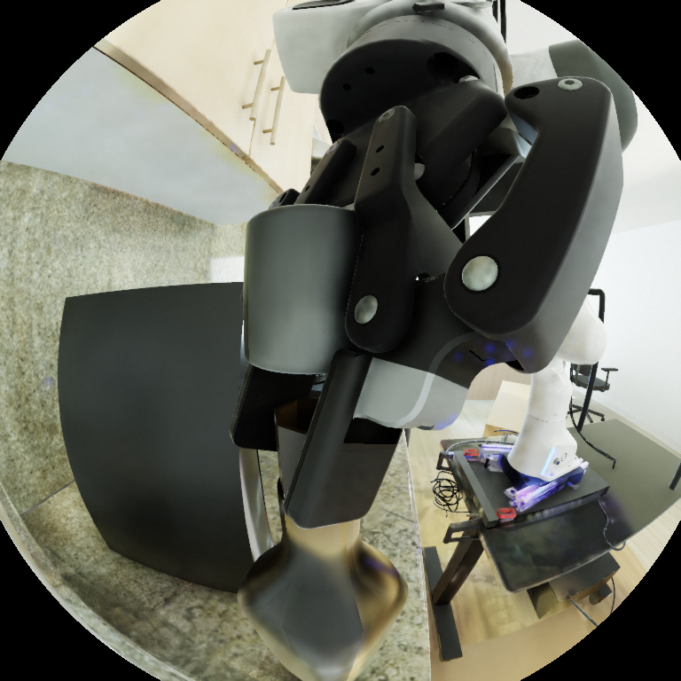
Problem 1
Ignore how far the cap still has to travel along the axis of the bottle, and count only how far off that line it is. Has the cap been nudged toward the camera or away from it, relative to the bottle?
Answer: Toward it
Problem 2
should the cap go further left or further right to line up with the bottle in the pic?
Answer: further right
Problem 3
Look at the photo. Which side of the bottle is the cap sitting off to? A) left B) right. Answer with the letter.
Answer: A
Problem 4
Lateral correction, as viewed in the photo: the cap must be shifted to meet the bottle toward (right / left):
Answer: Right
